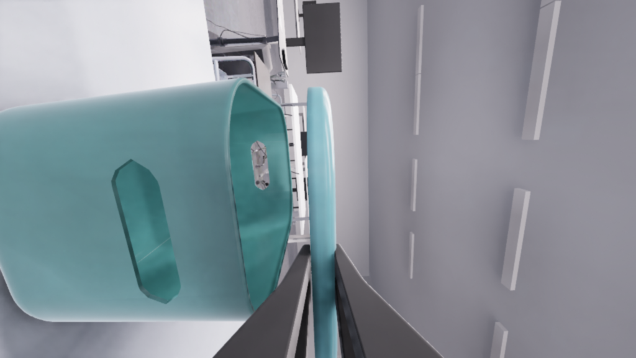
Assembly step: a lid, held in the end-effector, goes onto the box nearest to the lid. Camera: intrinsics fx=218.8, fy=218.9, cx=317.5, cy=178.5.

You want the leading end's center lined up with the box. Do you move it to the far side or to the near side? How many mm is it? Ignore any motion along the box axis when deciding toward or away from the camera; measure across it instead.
Can't tell exactly from this view: probably between 4.0 mm to the near side and 21.0 mm to the far side. A closer look or another angle would help.
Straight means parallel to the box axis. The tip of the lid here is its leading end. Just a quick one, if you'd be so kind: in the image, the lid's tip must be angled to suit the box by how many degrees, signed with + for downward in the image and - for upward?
+2°
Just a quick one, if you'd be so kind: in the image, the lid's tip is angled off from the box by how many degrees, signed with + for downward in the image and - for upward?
-2°
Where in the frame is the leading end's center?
(314,195)
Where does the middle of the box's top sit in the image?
(277,180)
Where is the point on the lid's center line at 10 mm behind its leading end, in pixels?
(324,195)
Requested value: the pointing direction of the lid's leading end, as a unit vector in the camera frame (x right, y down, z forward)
[-1.00, 0.03, 0.00]
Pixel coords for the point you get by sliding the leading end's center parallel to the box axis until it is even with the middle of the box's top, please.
(276,198)
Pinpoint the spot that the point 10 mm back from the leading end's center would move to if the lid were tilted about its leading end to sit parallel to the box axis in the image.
(324,195)
